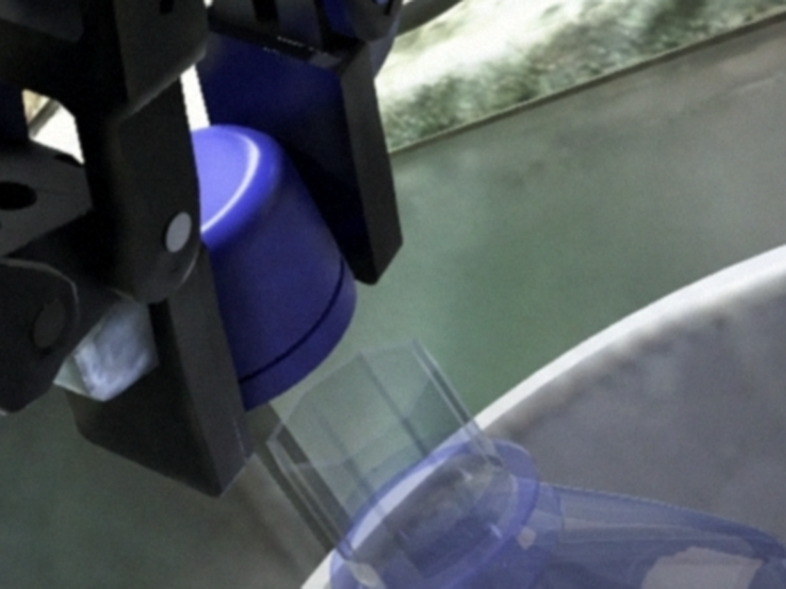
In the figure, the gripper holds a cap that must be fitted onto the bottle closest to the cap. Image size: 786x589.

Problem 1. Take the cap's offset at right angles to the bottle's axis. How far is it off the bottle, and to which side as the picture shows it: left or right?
6.4 mm to the left
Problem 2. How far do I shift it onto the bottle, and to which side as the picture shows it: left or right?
6.4 mm to the right
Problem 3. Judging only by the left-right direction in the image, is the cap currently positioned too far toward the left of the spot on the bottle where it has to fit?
Yes
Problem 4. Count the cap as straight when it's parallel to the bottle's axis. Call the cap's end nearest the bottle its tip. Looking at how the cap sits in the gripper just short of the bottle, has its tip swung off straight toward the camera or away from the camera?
Its tip has swung 11° away from the camera.
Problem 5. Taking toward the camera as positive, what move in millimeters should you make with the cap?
-5.4 mm
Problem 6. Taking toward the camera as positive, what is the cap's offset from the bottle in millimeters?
5.4 mm
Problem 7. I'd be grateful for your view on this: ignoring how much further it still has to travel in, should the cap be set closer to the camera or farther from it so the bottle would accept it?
farther
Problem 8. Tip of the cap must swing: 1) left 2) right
2
